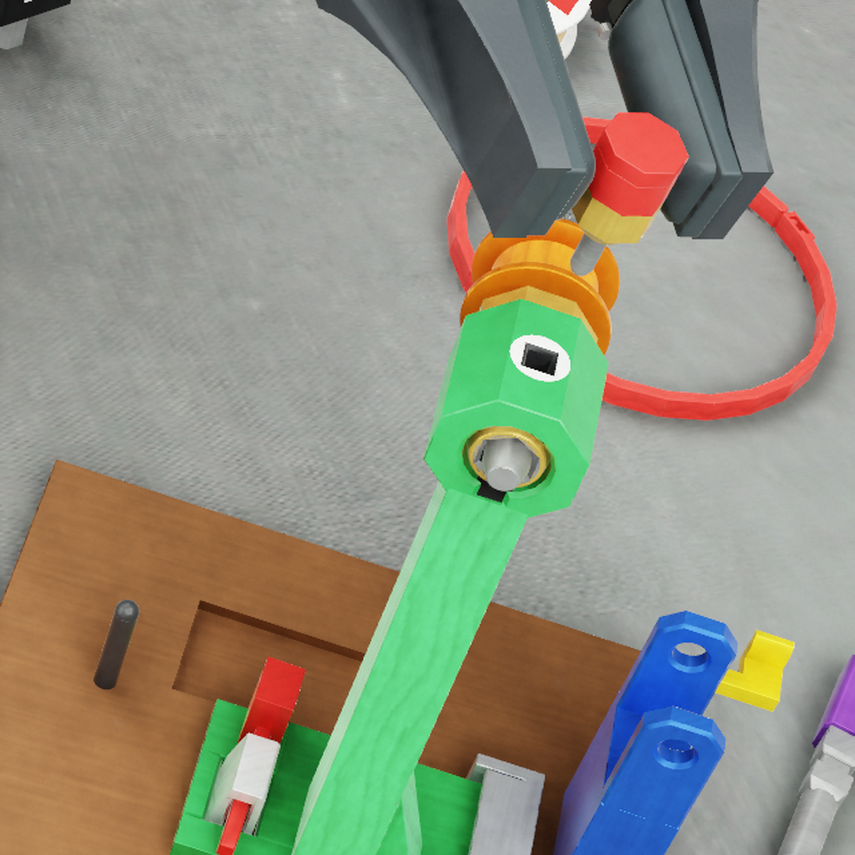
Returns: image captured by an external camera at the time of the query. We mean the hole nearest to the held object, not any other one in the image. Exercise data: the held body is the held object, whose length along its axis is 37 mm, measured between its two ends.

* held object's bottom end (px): (578, 270)
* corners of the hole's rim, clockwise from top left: (527, 342), (557, 352), (553, 374), (522, 363)
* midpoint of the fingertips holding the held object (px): (634, 206)
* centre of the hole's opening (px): (540, 358)
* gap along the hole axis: 24.9 mm
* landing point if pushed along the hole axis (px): (540, 355)
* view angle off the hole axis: 48°

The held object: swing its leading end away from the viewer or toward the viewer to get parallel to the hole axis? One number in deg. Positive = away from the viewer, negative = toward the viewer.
-2

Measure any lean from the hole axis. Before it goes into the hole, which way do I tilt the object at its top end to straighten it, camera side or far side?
Far side
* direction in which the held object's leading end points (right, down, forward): [-0.31, 0.61, 0.72]
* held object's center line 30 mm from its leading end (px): (633, 167)

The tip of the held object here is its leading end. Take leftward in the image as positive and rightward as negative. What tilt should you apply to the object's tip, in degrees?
-3°

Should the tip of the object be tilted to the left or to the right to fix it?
The tip should be tilted to the right.
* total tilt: 4°
